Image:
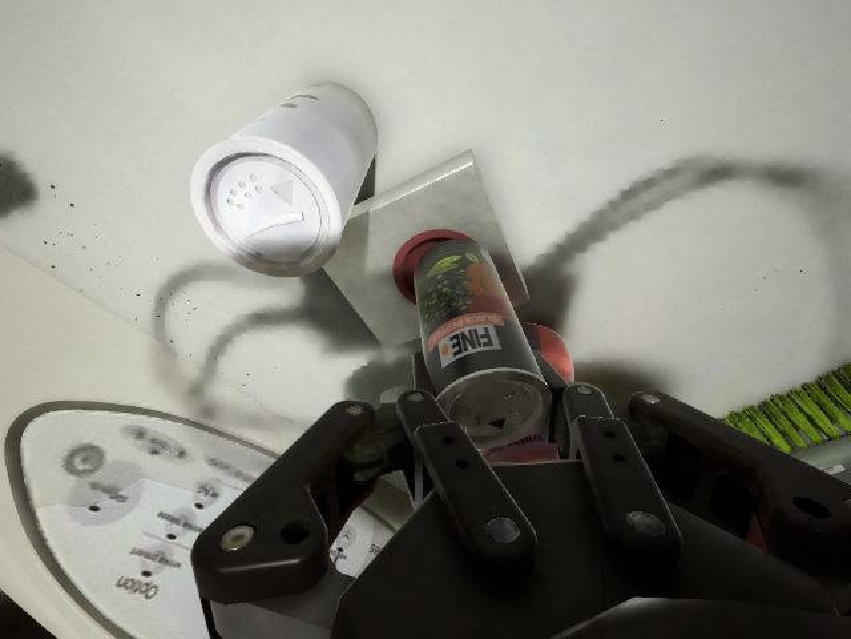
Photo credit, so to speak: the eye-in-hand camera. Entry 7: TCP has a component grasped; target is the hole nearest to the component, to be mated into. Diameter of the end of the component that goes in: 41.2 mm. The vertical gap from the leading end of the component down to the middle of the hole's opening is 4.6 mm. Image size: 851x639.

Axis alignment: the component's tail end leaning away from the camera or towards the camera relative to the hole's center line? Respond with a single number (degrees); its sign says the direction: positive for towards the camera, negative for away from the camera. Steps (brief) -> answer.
If it were straight, the component would be seen about 34° from end-on
It's seen about 34° from end-on
Its tail end leans 34 - 34 = 0°
Answer: 0

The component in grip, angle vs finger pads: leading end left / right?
Left

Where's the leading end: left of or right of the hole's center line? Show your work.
Leading end at (453,275), hole at (440,273)
Gap along the axis ≈ 4.6 mm
Pushed straight in, it lands at (453,270)
Its miss has a component of 12.7 px right
Scale that way ≈ 1.92 px/mm
Offset = 12.7 / 1.92 = 6.6 mm
Answer: Right

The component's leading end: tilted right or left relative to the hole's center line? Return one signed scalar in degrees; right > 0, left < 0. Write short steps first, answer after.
Leading end at (453,275)
50 mm back along its center line: (471,341)
If it were straight, that would be at (454,342)
The difference has a component of 17.3 px right
At about 2.42 px/mm, that's 17.3 / 2.42 = 7.1 mm
Its tail end leans asin(7.1 / 50) = 8° that way, so its leading end points left
Answer: -8

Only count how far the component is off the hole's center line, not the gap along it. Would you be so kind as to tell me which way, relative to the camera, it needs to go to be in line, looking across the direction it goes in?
Away from the camera

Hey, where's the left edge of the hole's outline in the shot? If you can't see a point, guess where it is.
(401,272)

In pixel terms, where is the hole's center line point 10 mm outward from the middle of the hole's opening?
(440,284)

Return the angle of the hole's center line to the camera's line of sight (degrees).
34

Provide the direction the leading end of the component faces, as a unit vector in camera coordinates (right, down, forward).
[-0.09, -0.63, 0.77]

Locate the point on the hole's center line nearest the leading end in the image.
(440,278)
